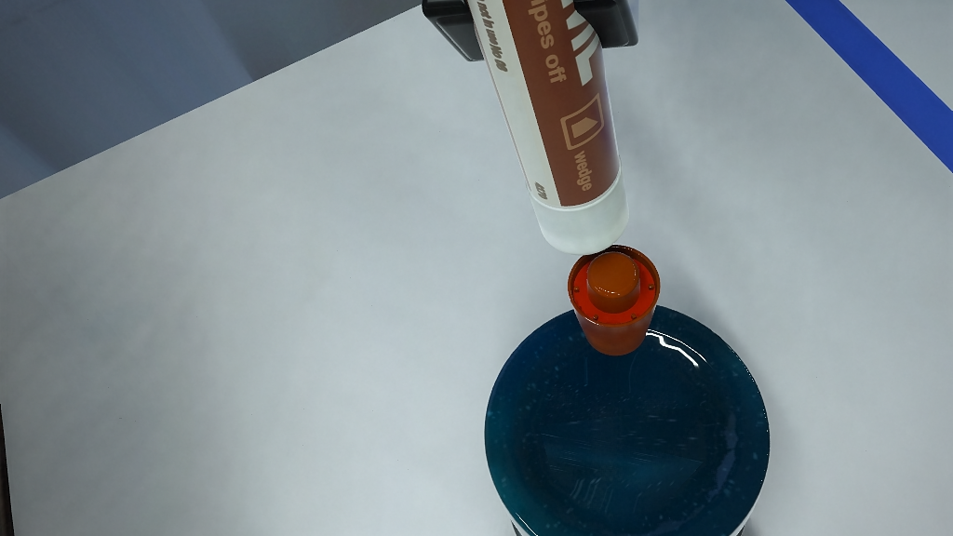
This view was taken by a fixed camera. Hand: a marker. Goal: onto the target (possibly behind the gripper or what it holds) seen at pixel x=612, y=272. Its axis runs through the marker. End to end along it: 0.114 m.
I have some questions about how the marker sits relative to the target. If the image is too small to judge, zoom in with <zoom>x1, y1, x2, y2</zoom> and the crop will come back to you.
<zoom>470, 90, 760, 380</zoom>
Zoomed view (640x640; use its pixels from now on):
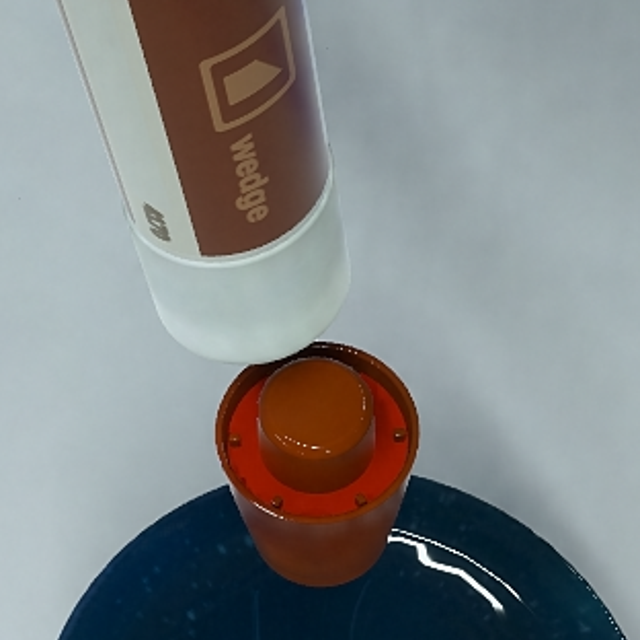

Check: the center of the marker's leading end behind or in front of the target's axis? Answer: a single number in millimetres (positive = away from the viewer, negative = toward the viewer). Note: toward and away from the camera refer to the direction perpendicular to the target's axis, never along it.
+11.2

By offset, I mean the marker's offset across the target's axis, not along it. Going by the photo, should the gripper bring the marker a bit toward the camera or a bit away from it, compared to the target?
A bit toward the camera, 11.2 mm.

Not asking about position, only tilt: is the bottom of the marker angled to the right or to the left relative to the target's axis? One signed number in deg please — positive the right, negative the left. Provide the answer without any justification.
+4

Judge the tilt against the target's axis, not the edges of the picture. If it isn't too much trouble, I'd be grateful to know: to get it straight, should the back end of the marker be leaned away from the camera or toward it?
Toward

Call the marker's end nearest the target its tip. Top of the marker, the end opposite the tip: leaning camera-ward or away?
Away

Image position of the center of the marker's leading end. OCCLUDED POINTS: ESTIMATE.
(251, 281)

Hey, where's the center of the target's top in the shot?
(314, 402)

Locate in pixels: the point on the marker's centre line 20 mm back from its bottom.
(218, 149)

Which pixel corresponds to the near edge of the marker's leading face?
(256, 366)

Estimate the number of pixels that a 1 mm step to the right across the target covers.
11.2

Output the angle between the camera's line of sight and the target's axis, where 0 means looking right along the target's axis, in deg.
27°

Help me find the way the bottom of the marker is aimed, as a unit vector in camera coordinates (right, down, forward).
[0.25, 0.49, 0.84]

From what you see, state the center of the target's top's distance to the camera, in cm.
15.4 cm

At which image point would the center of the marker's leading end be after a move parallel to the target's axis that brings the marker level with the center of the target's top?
(253, 300)

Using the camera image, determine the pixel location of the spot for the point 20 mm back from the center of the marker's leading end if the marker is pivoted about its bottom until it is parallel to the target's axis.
(238, 157)

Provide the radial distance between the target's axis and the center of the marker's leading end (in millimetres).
12.2 mm
